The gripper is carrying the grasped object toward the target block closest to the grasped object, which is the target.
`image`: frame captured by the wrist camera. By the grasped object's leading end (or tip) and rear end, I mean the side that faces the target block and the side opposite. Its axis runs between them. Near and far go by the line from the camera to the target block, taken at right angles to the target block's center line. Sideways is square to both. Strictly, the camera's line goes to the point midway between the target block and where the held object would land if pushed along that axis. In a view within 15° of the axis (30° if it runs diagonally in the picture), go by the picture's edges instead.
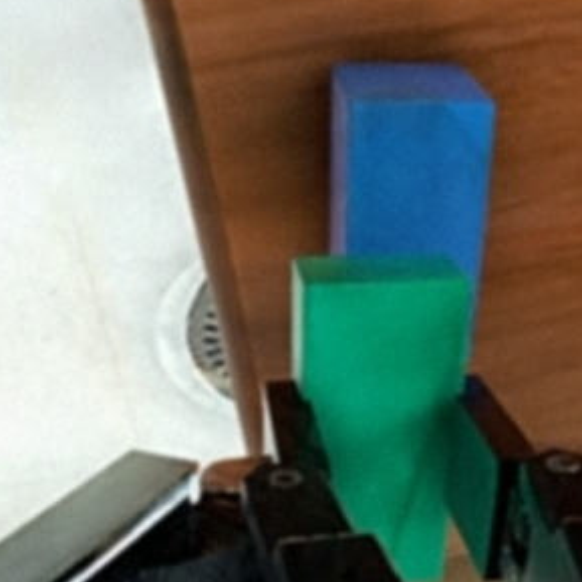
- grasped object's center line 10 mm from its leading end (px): (375, 435)
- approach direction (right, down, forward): [0.05, -0.48, 0.87]
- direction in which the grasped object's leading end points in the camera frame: [0.01, -0.34, 0.94]
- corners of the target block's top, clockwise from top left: (348, 99), (497, 100), (470, 363), (339, 367)
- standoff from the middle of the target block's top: 30.0 mm
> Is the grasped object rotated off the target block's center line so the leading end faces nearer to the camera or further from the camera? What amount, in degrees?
7° further
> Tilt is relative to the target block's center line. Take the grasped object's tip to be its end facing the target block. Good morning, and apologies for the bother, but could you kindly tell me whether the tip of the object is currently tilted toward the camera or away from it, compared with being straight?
Away
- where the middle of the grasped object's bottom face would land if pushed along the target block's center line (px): (347, 328)
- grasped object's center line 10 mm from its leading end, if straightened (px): (372, 442)
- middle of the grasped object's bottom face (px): (365, 409)
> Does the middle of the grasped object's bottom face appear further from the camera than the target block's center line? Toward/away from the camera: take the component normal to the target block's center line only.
yes
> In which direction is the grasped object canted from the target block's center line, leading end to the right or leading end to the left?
left
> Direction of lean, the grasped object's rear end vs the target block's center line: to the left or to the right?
right
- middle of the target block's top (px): (415, 241)
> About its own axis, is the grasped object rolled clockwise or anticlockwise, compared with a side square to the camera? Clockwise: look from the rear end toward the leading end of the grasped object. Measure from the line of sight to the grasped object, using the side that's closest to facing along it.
clockwise
